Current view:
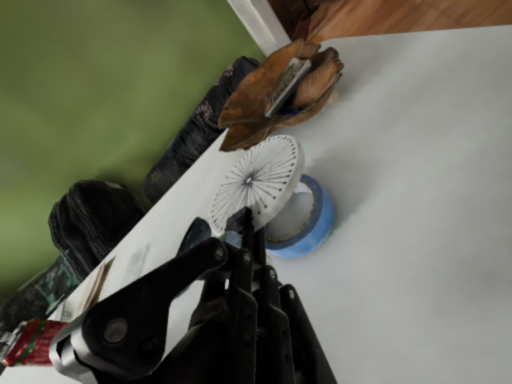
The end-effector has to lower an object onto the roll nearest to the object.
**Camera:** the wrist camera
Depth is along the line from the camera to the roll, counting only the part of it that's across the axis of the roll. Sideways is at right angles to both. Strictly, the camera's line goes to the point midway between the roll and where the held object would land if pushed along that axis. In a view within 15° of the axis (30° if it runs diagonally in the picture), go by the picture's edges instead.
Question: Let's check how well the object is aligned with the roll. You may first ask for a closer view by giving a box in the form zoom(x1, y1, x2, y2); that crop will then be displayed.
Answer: zoom(170, 80, 390, 300)
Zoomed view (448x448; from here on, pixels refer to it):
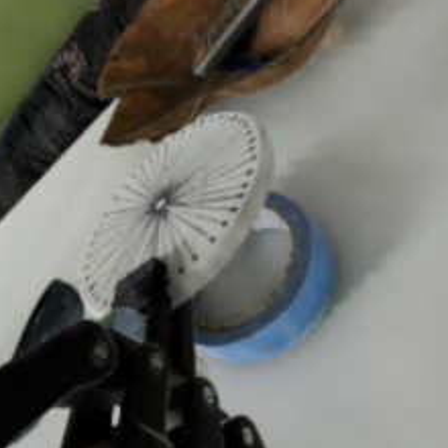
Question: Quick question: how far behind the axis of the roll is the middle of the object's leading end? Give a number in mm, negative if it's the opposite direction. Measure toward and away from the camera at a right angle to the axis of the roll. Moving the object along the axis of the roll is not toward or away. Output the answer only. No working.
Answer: -17.2
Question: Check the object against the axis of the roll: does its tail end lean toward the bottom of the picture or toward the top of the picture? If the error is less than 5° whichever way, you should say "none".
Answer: none
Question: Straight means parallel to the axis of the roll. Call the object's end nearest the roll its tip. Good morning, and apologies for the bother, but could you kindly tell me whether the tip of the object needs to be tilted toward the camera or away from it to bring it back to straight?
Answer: Away
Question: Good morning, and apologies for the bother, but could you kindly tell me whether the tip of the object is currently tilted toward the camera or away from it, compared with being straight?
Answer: Toward
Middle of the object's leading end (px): (172, 215)
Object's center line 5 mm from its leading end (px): (164, 208)
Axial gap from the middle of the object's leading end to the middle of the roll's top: 60.6 mm
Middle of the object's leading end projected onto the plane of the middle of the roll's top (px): (247, 277)
